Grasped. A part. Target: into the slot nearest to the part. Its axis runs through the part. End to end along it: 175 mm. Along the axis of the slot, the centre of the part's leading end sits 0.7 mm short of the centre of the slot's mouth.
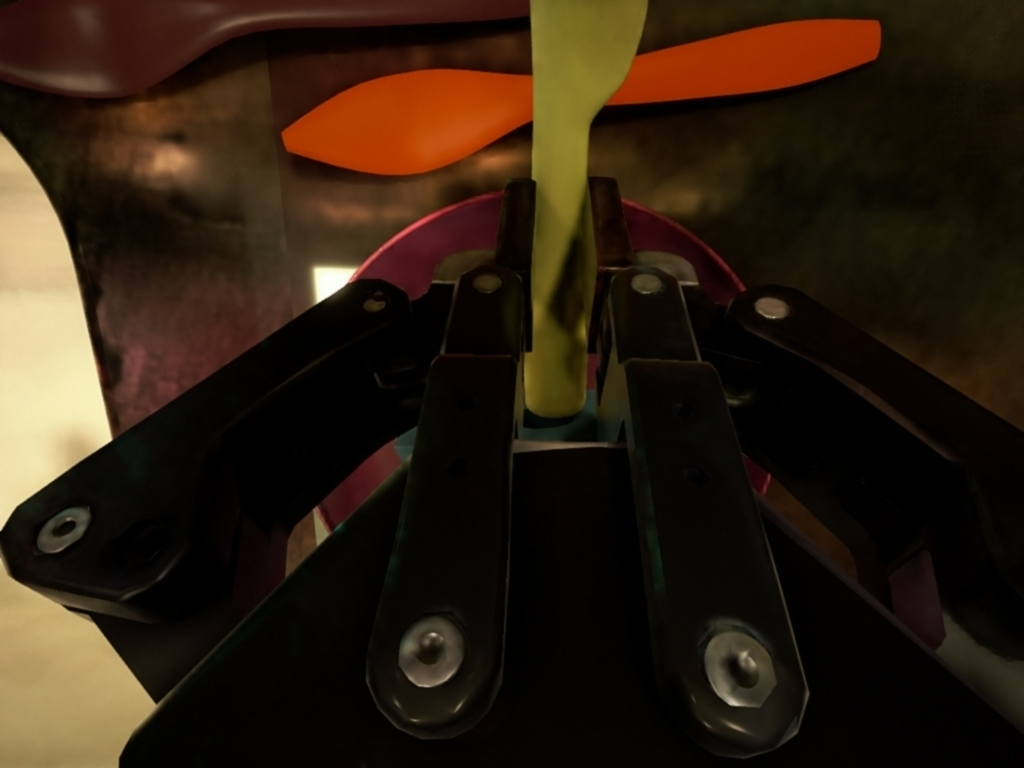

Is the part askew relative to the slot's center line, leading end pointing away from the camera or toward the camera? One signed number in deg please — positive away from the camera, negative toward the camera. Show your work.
If it were straight, the part would be seen about 38° from end-on
It's seen about 41° from end-on
Its back end leans 41 - 38 = 3° away from the camera, so its leading end points toward the camera
=> -3
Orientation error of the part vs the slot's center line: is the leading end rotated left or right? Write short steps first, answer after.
Leading end at x=554, y=415
50 mm back along its center line: x=557, y=296
If it were straight, that would be at x=538, y=303
The difference has a component of 19.8 px right
At about 3.68 px/mm, that's 19.8 / 3.68 = 5.4 mm
Its back end leans asin(5.4 / 50) = 6° that way, so its leading end points left
=> left
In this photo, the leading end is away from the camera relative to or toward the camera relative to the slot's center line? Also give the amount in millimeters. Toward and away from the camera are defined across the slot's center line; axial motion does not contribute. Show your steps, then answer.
Leading end at x=554, y=415, slot at x=544, y=417
Gap along the axis ≈ 0.7 mm
Pushed straight in, it lands at x=554, y=416
Its miss has a component of 0.9 px toward the camera
Scale that way ≈ 2.28 px/mm
Offset = 0.9 / 2.28 = 0.4 mm
=> 0.4 mm toward
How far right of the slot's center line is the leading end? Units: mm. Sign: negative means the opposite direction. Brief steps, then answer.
Leading end at x=554, y=415, slot at x=544, y=417
Gap along the axis ≈ 0.7 mm
Pushed straight in, it lands at x=554, y=416
Its miss has a component of 10.3 px right
Scale that way ≈ 2.89 px/mm
Offset = 10.3 / 2.89 = 3.6 mm
=> 3.6
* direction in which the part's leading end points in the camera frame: [0.05, 0.70, 0.72]
